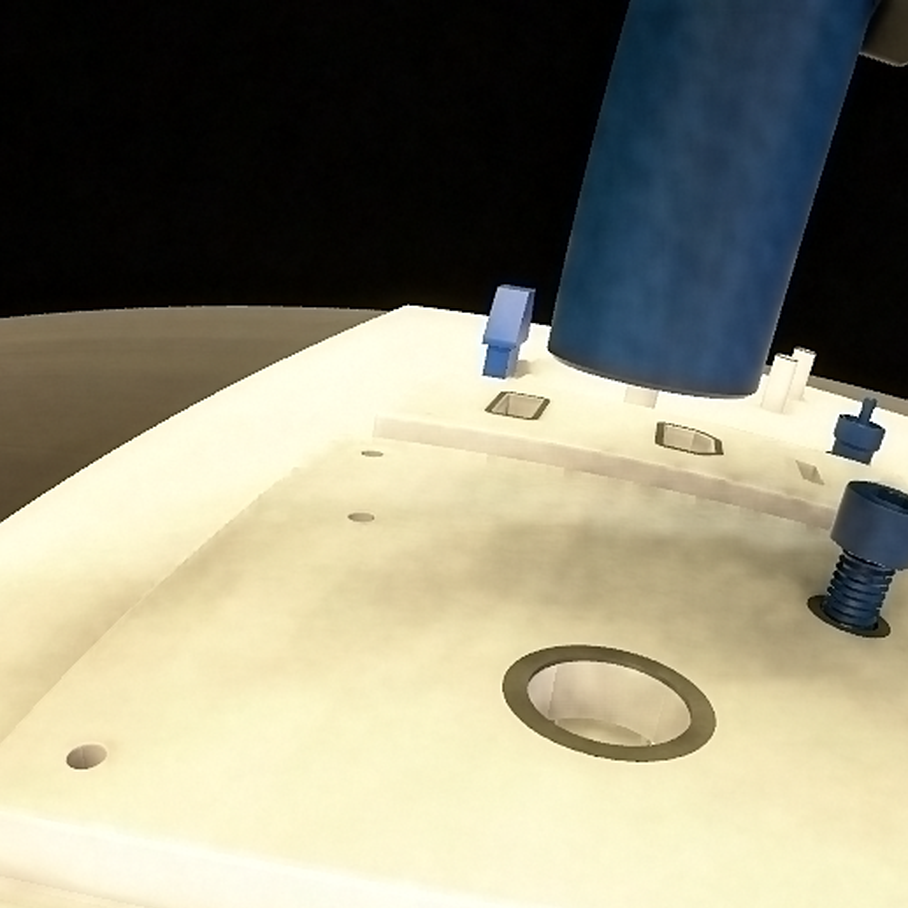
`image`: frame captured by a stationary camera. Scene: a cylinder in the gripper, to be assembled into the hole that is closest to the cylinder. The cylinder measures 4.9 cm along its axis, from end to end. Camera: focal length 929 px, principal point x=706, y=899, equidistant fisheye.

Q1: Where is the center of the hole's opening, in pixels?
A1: x=610, y=697
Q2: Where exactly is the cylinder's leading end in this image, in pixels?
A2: x=651, y=371
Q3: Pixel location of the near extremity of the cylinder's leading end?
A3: x=644, y=389
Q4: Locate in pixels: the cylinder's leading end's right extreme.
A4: x=756, y=395
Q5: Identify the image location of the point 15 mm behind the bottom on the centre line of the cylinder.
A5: x=699, y=184
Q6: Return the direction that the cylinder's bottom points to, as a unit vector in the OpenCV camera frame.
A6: [-0.24, 0.72, 0.65]
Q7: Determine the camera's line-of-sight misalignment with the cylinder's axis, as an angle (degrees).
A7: 80
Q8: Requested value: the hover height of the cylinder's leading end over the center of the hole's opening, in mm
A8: 35.1
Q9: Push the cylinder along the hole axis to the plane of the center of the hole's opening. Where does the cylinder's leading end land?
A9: x=565, y=745
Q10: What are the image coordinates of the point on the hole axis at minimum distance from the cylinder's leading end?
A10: x=697, y=361
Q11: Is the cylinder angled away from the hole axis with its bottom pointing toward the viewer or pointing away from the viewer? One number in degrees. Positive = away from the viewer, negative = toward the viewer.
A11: 0
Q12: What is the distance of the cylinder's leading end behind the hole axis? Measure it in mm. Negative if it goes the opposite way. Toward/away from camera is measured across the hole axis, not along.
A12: -10.4
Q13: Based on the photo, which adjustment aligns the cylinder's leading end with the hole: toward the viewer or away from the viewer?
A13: Away
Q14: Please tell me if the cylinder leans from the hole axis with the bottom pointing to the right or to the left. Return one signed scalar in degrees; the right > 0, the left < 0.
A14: 1
